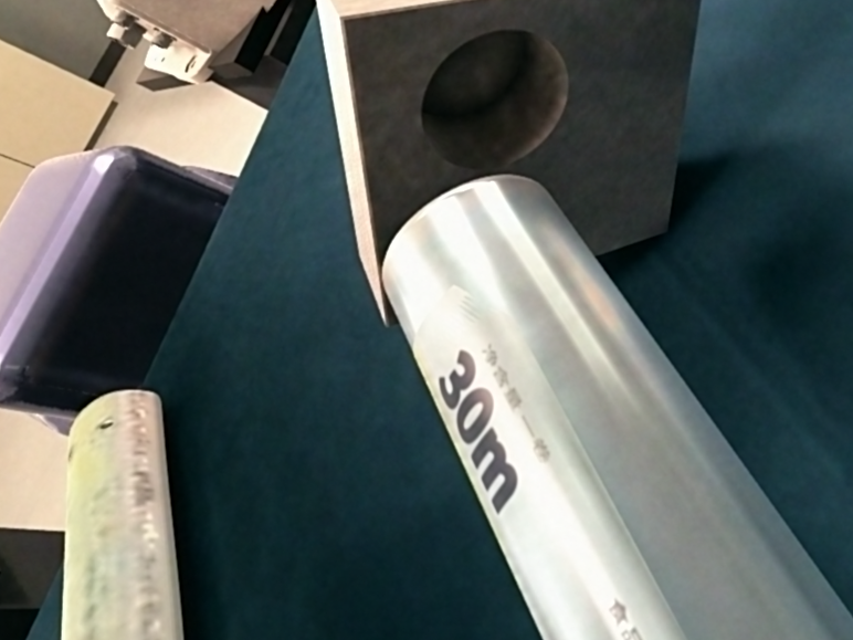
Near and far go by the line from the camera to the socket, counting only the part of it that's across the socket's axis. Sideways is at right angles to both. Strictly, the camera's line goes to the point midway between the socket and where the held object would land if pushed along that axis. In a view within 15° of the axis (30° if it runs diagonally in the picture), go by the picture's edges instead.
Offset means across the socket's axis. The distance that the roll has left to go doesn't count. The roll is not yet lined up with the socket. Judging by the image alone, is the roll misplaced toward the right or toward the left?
Toward the left
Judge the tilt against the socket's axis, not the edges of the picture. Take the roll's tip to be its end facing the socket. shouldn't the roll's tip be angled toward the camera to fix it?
no
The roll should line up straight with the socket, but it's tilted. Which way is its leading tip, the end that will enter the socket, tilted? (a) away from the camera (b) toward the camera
b
